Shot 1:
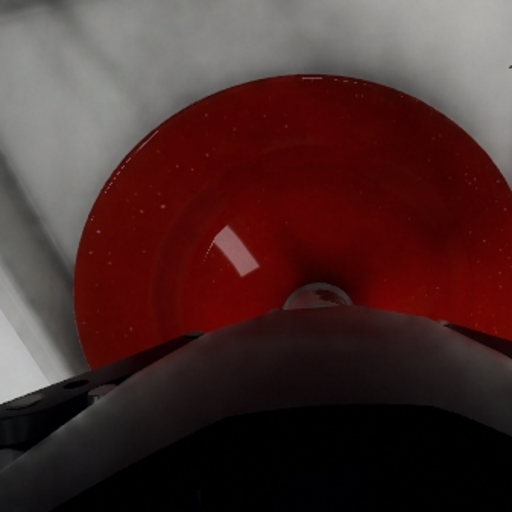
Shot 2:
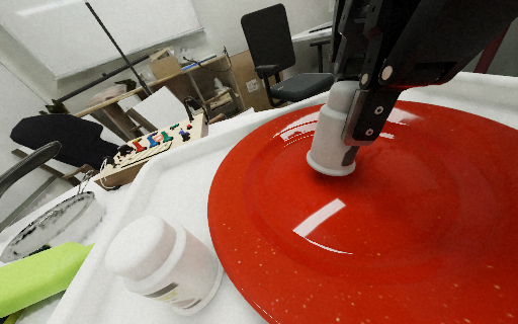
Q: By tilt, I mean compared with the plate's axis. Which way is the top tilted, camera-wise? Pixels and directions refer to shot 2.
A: Away from the camera.
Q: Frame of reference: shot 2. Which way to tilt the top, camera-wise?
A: Toward the camera.
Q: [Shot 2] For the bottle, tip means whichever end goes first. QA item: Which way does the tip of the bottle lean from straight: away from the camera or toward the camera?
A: The tip leans 6° toward the camera.
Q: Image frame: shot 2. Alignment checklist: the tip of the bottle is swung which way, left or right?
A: left
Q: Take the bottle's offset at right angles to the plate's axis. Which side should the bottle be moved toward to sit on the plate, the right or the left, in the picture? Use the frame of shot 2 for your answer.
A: right
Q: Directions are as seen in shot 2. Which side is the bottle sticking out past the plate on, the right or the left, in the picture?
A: left
